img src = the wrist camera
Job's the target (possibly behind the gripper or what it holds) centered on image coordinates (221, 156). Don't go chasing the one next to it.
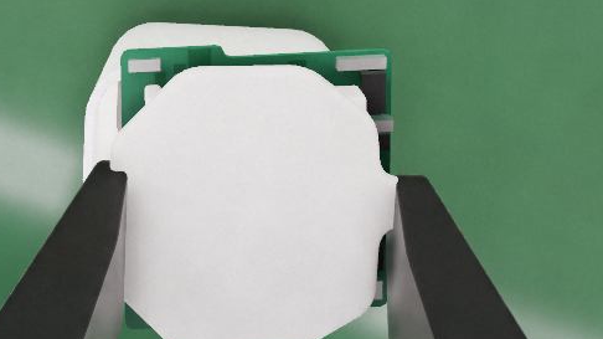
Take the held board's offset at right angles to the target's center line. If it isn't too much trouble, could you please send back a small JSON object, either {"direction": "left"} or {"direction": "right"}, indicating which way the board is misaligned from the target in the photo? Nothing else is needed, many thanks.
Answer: {"direction": "right"}

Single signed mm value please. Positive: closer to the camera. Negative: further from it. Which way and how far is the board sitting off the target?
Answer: 2

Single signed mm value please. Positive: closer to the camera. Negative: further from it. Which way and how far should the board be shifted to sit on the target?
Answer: -2

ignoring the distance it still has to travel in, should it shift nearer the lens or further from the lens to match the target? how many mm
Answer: further from the lens, 2 mm
